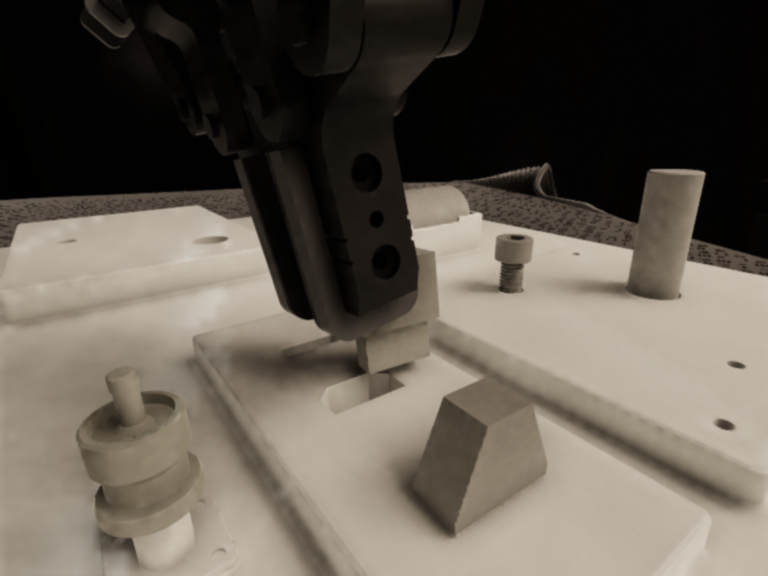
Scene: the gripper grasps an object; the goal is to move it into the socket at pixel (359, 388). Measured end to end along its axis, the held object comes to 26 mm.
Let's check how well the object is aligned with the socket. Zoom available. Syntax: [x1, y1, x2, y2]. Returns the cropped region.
[300, 300, 510, 510]
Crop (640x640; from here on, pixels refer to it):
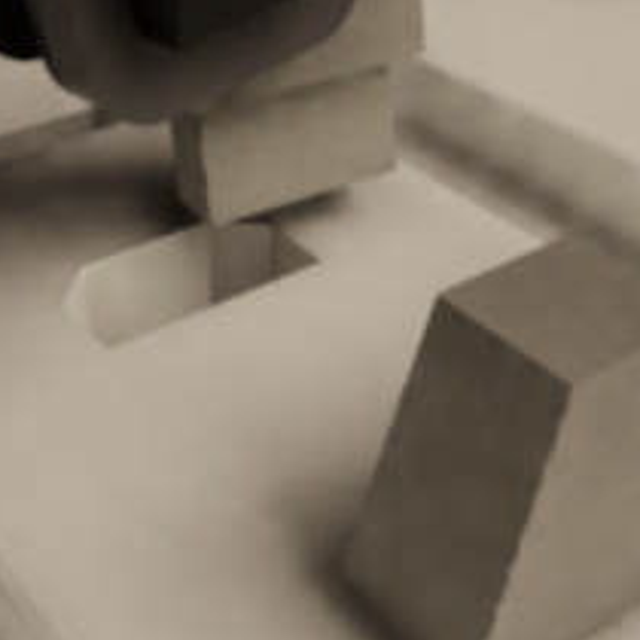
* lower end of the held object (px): (283, 180)
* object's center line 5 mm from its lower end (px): (277, 122)
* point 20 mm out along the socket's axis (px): (172, 26)
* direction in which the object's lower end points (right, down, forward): [0.10, 0.96, 0.26]
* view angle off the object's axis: 66°
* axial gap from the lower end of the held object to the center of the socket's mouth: 3 mm
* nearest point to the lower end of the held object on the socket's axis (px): (180, 235)
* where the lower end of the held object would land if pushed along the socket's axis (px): (283, 213)

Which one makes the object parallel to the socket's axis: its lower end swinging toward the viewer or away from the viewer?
away

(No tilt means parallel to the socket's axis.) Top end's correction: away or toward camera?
toward

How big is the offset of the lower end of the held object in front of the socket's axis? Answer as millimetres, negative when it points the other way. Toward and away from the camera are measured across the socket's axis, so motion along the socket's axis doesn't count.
-8

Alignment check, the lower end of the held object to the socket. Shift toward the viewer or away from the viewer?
toward

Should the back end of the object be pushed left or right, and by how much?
Right, 5°

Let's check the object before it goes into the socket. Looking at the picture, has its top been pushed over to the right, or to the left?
Left
